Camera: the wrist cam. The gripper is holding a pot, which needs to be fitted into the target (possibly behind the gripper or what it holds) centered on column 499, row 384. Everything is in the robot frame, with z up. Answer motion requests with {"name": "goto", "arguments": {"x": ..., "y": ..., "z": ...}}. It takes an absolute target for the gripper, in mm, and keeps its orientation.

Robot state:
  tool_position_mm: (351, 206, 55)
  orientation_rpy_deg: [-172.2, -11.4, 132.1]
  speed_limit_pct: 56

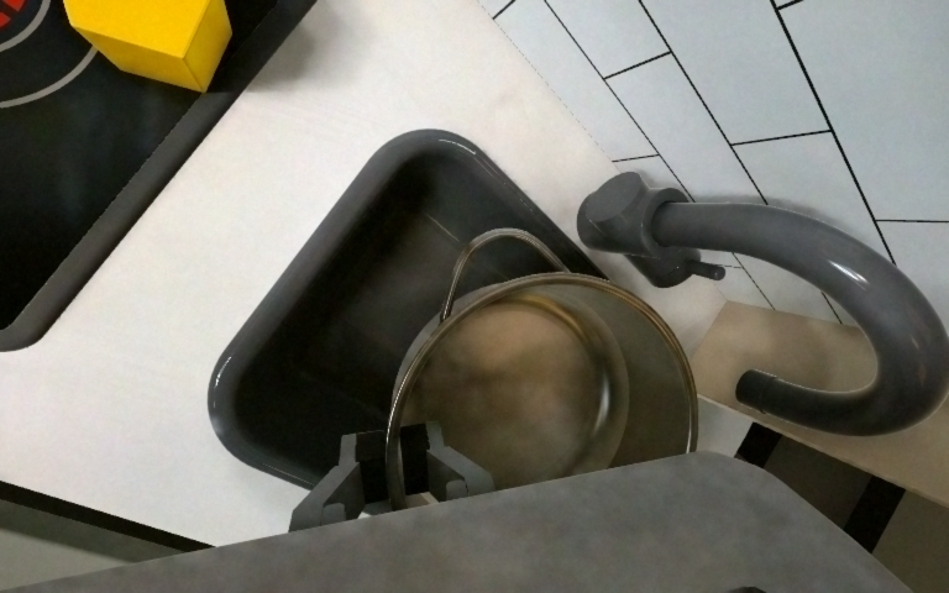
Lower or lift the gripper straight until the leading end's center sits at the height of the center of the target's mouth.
{"name": "goto", "arguments": {"x": 351, "y": 206, "z": 27}}
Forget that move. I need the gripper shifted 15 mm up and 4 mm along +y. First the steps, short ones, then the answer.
Now at (351, 206, 55)
Move by (0, 4, 15)
x: 351 + 0 = 351
y: 206 + 4 = 210
z: 55 + 15 = 70
So: {"name": "goto", "arguments": {"x": 351, "y": 210, "z": 70}}
